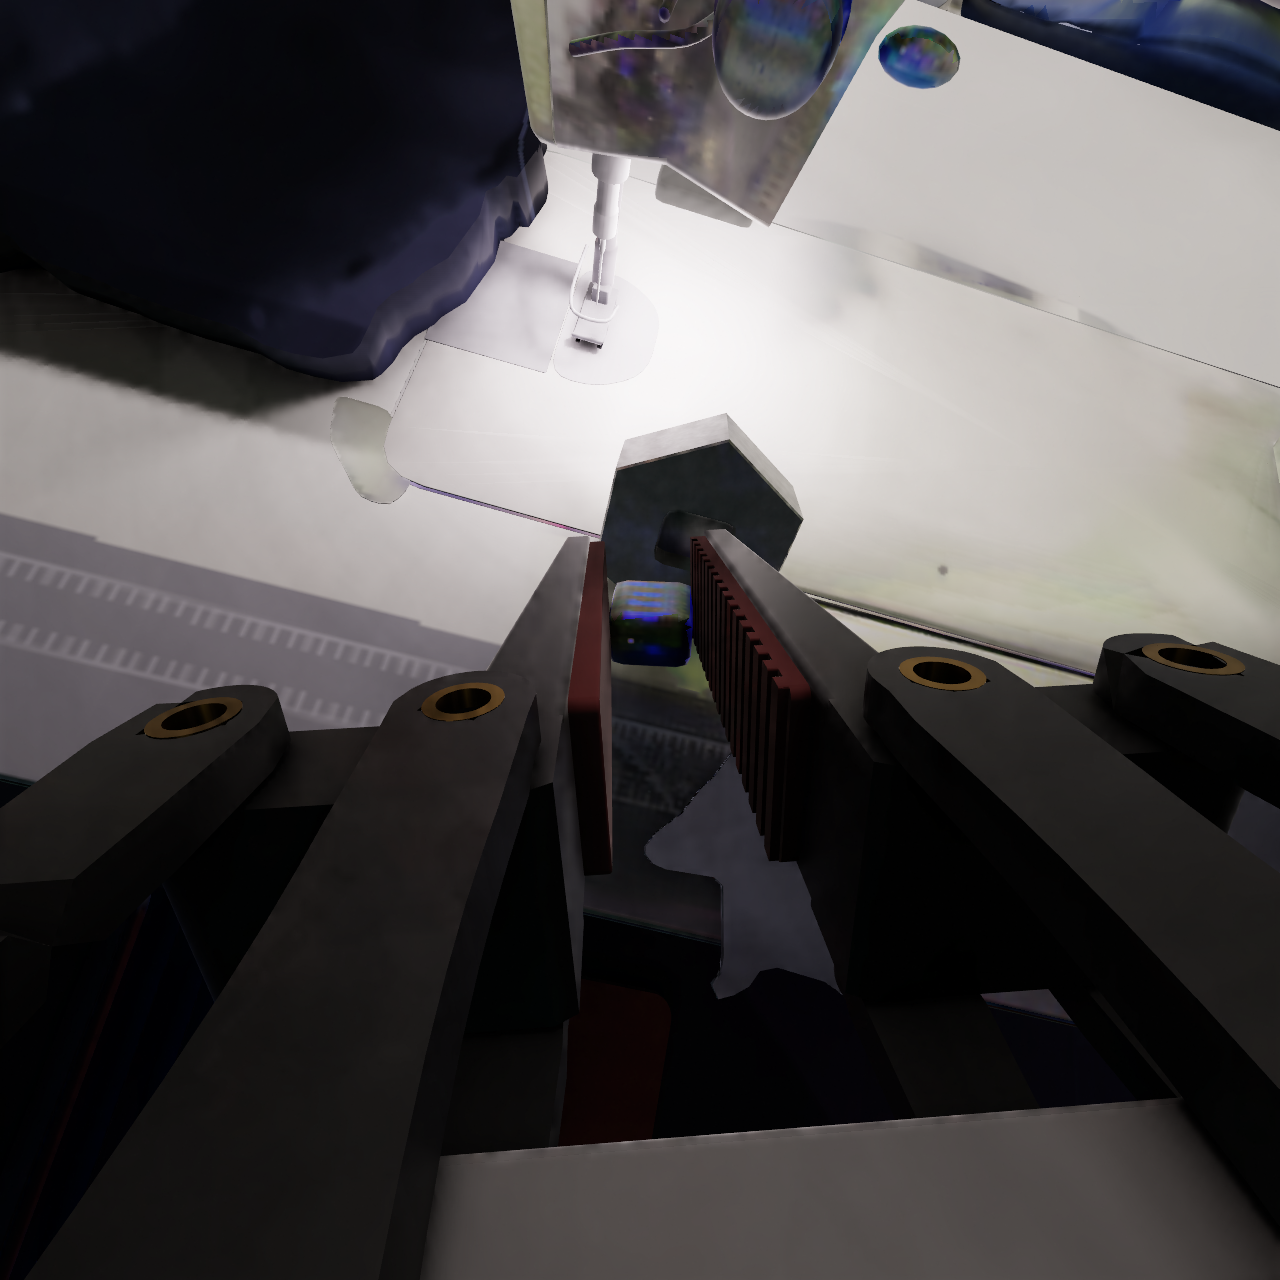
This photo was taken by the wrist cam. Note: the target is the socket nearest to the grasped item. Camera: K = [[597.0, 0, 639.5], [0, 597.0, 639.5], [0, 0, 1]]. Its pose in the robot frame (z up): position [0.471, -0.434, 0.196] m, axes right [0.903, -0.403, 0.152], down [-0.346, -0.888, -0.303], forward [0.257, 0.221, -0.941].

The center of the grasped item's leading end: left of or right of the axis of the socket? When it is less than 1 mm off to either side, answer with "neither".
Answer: left
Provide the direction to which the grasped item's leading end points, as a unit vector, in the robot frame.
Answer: [0.49, 0.68, -0.55]
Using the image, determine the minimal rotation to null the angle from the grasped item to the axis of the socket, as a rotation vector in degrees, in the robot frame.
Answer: [-1, 1, 0]
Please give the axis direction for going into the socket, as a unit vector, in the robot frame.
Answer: [0.48, 0.67, -0.57]
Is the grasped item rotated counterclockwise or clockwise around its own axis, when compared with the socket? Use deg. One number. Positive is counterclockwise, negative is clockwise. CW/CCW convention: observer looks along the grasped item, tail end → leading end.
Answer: 14
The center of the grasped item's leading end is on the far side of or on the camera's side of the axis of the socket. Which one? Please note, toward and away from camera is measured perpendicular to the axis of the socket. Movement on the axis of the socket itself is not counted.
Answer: camera's side
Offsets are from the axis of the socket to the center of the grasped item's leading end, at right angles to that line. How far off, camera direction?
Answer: 7.1 mm too close to the camera.
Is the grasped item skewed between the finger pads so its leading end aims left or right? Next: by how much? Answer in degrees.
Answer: right, 8 degrees
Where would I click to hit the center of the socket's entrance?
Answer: (694, 544)
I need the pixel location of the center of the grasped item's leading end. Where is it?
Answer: (653, 604)
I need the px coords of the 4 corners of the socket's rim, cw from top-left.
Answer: (666, 506), (740, 526), (719, 579), (650, 561)
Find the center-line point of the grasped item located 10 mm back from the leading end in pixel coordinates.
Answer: (650, 632)
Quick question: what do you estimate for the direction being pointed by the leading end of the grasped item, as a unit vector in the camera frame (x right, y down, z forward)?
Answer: [0.08, -0.61, 0.79]
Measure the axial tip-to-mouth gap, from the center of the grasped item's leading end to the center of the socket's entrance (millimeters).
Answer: 44.1 mm
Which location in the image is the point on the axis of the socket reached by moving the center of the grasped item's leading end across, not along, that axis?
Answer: (692, 634)
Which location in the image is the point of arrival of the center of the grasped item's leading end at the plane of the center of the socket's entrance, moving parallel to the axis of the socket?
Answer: (663, 519)
